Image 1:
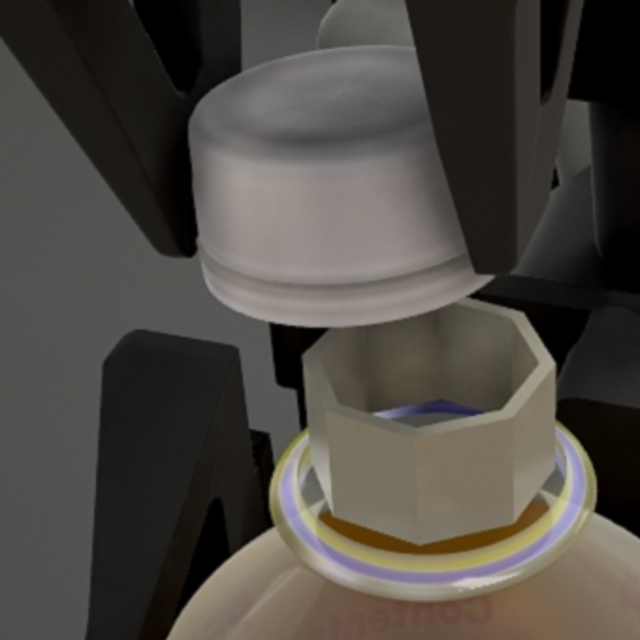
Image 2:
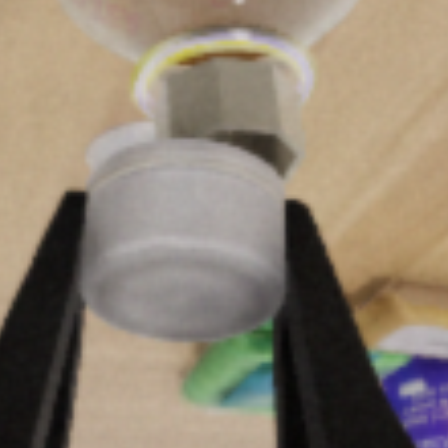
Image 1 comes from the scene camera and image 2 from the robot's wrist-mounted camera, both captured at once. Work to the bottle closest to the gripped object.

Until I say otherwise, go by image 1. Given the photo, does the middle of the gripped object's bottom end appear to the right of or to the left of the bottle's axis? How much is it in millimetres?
6.0 mm left
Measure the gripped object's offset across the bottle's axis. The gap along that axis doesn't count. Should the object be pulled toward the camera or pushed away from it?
pulled
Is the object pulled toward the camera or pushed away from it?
pushed
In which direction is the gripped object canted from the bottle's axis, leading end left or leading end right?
right
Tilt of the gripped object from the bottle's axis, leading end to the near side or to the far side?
near side
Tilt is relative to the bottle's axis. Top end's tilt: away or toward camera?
away
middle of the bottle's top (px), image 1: (428,359)
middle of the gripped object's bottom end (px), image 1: (359,251)
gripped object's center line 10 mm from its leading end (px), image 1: (347,155)
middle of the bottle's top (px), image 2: (231,163)
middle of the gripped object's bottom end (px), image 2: (185,197)
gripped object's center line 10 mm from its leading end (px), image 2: (183,259)
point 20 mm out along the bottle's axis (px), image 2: (243,286)
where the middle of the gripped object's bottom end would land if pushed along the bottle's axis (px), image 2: (182,149)
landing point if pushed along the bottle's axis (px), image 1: (363,322)
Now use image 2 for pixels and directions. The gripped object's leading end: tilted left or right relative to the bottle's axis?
right
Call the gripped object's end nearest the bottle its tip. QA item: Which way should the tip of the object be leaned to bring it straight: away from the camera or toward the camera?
The tip should be leaned 5° toward the camera.
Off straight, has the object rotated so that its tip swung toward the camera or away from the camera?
Away from the camera
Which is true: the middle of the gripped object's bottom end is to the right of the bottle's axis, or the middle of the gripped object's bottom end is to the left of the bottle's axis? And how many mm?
7.5 mm left
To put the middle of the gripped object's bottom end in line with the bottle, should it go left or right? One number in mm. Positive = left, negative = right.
-7.5
